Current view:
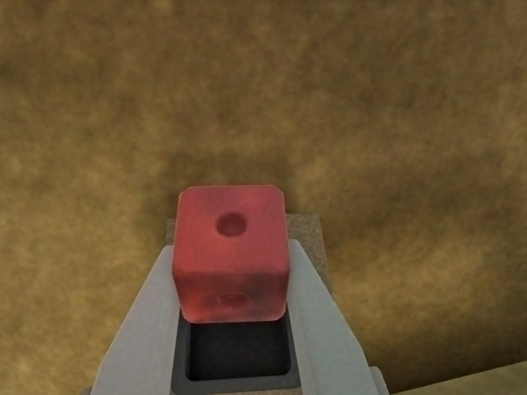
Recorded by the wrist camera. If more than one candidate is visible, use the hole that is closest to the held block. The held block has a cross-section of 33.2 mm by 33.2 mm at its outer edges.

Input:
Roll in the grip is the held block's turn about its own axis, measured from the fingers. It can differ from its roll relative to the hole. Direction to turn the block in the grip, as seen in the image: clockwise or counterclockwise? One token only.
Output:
counterclockwise
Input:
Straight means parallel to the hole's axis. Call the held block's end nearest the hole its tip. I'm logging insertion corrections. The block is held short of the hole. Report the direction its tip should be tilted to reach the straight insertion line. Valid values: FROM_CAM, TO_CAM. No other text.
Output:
FROM_CAM
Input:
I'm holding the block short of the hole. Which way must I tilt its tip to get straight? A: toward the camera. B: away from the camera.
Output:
B
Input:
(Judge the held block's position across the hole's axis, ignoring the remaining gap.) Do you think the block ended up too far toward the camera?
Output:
No
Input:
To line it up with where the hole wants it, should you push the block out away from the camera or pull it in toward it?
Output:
Pull in
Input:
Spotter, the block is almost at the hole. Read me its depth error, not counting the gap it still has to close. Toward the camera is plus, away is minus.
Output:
-10.4 mm
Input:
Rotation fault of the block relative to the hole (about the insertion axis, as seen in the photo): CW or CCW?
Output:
CW
